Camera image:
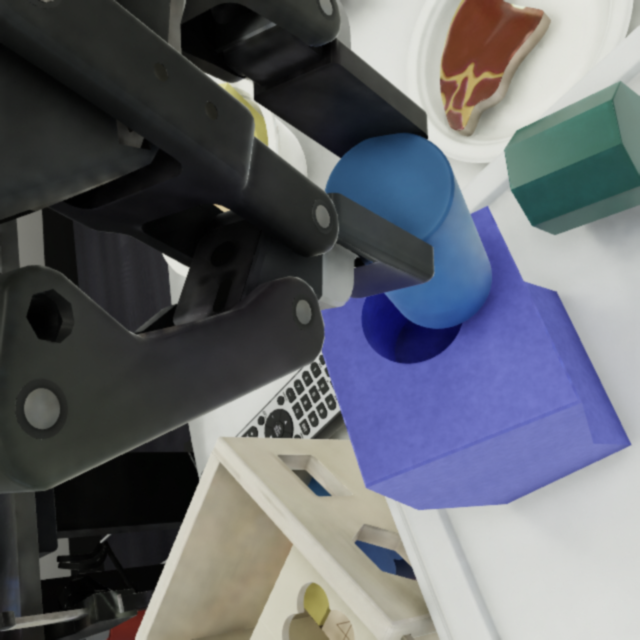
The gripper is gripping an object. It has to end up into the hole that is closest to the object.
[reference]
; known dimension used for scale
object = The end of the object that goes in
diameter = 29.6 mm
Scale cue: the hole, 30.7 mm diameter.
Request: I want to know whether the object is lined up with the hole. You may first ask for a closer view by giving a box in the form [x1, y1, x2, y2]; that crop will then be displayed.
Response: [290, 150, 590, 450]
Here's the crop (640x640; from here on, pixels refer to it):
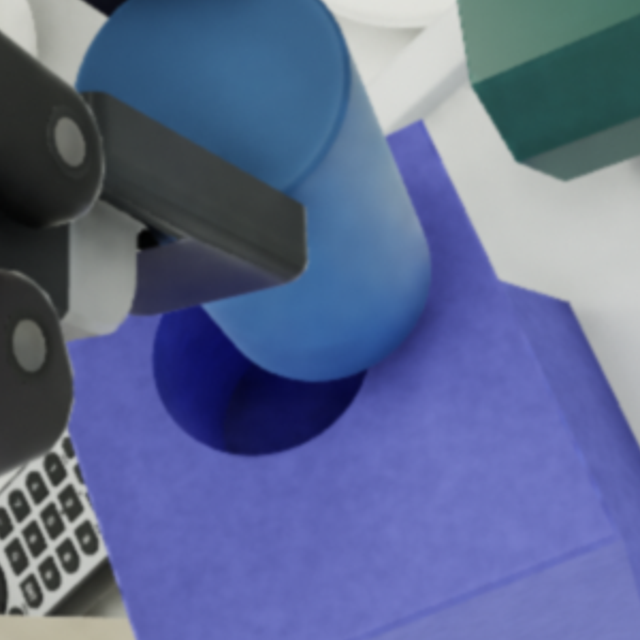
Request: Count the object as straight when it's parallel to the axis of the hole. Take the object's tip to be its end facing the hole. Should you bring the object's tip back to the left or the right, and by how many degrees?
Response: The right, 2°
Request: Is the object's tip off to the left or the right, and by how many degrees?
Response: The left, 2°
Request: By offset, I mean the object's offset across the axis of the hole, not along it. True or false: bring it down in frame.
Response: True
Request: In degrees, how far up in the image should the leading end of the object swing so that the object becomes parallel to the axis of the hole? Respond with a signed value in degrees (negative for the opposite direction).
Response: -3
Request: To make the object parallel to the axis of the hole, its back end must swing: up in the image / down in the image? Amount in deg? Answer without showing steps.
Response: Up, 3°
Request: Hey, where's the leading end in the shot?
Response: (321, 277)
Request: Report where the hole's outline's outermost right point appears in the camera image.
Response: (371, 332)
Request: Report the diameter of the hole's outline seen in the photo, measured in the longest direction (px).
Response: 226 px
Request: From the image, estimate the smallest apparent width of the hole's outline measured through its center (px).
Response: 203 px
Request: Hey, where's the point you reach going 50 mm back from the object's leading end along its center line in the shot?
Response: (231, 127)
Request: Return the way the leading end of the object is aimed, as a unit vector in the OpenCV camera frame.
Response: [0.34, 0.28, 0.90]
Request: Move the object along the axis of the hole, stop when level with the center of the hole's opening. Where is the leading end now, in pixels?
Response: (323, 281)
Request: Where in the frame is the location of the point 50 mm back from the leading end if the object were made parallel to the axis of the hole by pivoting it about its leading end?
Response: (216, 106)
